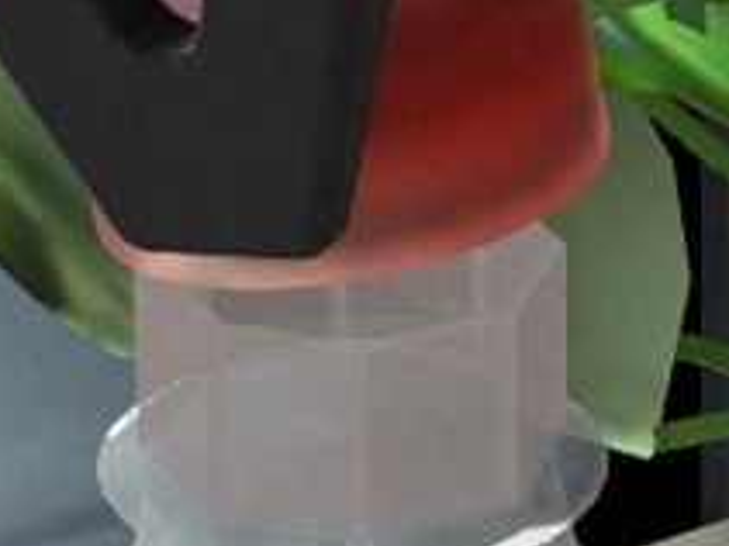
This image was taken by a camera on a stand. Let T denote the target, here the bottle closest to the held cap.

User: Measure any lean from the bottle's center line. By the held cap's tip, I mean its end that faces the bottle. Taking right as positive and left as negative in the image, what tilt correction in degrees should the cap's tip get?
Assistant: -9°

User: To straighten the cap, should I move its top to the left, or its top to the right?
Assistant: Top to the right

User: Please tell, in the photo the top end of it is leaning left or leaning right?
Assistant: left

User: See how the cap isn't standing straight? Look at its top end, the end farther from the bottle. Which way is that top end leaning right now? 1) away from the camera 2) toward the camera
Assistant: 1
